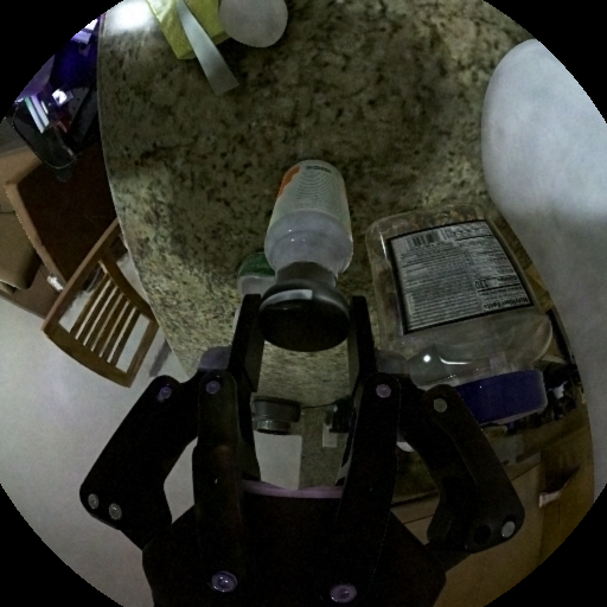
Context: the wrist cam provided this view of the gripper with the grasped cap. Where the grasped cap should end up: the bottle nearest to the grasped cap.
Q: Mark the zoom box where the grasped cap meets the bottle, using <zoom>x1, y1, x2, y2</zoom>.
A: <zoom>240, 240, 360, 360</zoom>
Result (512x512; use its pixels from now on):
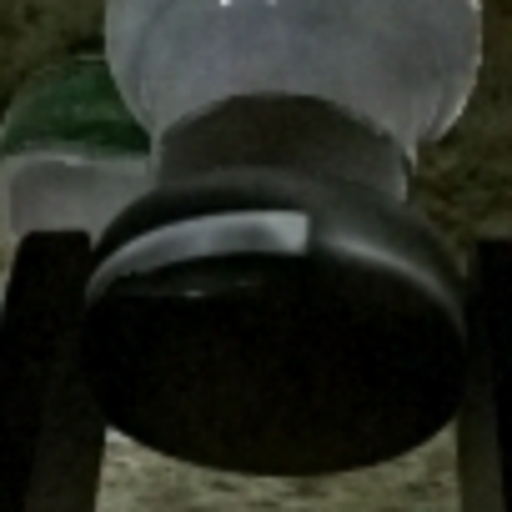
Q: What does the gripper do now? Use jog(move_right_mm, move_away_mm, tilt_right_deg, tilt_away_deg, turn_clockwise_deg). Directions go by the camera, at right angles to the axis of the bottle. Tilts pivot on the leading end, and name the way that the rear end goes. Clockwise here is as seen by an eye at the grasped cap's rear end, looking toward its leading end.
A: jog(-0.3, 0.4, -1, 0, 0)
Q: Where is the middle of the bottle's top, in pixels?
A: [280, 188]
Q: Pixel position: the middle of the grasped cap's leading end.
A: [276, 285]
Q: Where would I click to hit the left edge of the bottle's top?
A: [145, 178]
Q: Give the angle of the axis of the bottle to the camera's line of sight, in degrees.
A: 50
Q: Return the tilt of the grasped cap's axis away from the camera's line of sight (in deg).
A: 55
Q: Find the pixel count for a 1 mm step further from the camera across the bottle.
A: 5.5
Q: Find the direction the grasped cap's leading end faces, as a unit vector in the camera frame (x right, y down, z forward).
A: [0.05, -0.81, 0.58]
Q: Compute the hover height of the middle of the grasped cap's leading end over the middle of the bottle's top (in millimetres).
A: 14.0
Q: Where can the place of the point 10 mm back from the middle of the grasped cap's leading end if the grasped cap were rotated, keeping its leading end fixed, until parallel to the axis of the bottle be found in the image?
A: [269, 365]
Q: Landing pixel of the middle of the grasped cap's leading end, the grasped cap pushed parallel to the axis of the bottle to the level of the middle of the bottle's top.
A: [283, 186]
